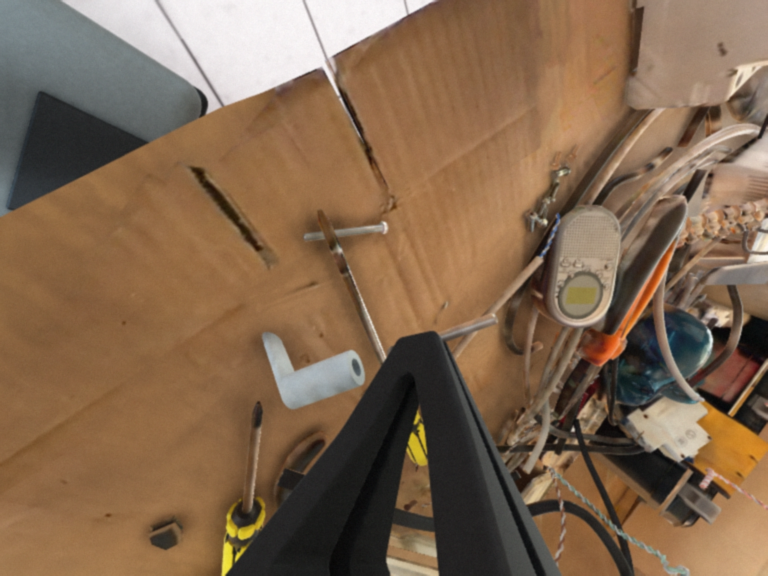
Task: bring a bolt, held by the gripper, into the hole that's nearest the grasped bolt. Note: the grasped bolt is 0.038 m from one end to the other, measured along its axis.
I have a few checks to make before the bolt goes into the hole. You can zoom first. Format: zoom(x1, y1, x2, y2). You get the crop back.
zoom(300, 240, 480, 420)
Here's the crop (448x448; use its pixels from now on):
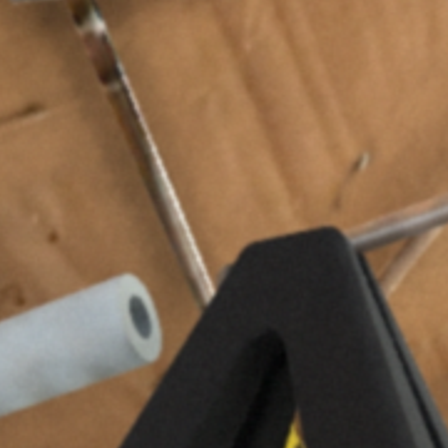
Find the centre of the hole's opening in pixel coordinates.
(140, 316)
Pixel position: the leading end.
(221, 289)
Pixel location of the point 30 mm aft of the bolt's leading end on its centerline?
(425, 214)
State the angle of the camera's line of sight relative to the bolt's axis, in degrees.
61 degrees
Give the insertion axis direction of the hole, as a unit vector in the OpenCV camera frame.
[-0.90, 0.39, 0.20]
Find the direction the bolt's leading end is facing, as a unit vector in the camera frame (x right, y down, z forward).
[-0.81, 0.41, 0.42]
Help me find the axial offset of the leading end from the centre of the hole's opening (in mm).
12.7 mm
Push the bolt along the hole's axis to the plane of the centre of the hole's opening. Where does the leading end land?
(141, 319)
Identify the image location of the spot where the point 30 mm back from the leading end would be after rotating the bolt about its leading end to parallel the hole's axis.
(429, 212)
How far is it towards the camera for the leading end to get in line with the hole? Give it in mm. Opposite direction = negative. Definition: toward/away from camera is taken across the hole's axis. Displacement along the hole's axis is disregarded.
-0.1
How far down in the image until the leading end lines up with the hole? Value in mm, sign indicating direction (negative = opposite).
-0.4
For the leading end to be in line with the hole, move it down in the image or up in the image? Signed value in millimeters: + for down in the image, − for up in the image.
-0.4
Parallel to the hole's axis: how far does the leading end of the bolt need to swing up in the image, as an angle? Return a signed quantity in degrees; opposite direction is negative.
0
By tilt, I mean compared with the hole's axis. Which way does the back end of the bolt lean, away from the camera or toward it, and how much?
Toward the camera, 13 degrees.
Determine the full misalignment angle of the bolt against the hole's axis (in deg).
13 degrees
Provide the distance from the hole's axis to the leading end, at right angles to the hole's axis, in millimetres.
0.4 mm
